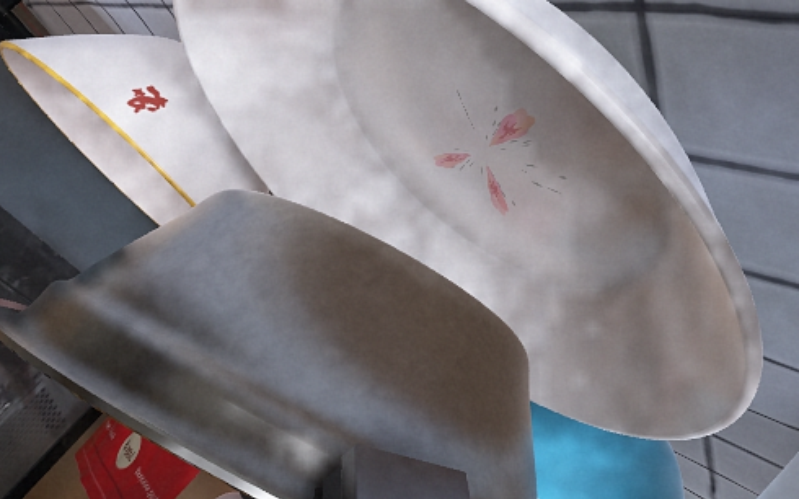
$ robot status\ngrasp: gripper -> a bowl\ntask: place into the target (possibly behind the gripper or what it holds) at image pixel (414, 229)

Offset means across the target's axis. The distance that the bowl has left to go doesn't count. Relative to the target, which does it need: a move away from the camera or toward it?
toward
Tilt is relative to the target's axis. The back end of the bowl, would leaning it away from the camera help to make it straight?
No
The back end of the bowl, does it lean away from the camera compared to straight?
Yes
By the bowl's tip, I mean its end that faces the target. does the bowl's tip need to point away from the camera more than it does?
yes
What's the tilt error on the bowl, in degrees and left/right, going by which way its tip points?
13.0° left
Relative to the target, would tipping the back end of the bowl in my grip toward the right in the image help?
No
